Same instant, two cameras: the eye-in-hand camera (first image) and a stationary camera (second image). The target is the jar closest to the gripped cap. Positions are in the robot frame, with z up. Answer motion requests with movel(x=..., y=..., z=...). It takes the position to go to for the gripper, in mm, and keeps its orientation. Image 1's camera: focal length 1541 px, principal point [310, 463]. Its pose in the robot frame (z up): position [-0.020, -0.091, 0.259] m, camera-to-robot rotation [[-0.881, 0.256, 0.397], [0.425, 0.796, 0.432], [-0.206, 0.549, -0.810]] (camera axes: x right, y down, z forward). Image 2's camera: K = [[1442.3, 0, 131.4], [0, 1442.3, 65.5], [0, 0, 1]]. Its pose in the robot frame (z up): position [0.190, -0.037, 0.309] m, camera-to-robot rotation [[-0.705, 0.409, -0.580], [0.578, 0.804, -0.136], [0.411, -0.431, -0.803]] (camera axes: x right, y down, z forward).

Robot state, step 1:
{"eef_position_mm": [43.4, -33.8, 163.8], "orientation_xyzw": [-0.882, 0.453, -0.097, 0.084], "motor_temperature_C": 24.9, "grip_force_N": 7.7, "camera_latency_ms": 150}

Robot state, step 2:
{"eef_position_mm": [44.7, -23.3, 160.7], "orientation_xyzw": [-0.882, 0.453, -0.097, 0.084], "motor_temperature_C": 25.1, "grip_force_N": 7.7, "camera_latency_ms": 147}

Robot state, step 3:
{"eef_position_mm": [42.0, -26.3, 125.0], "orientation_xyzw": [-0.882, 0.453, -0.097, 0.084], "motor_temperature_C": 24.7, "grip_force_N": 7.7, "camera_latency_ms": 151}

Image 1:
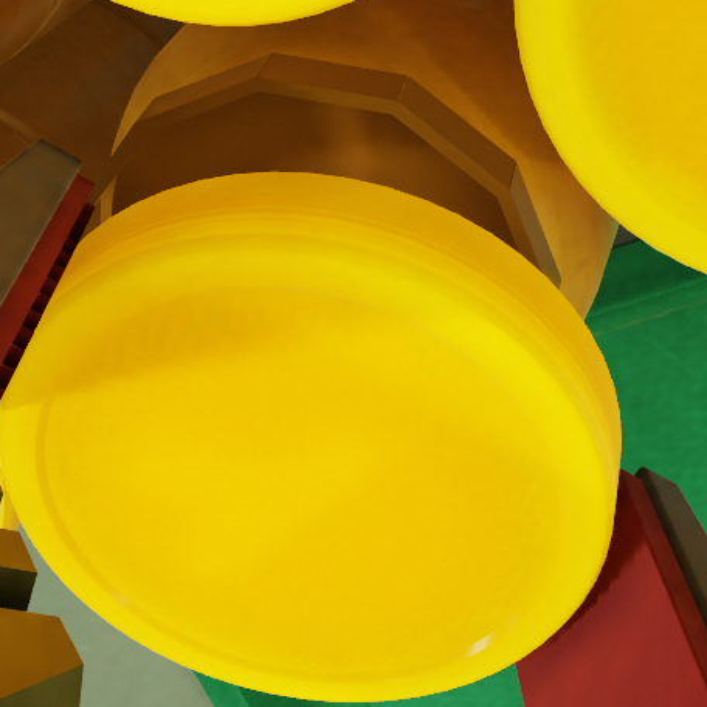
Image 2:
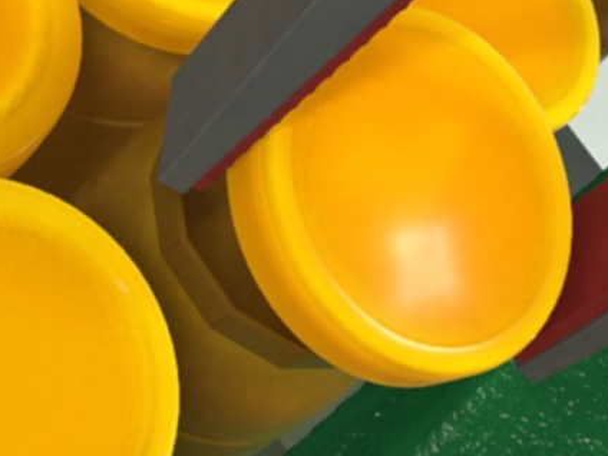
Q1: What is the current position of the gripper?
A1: [42.0, -26.3, 125.0]
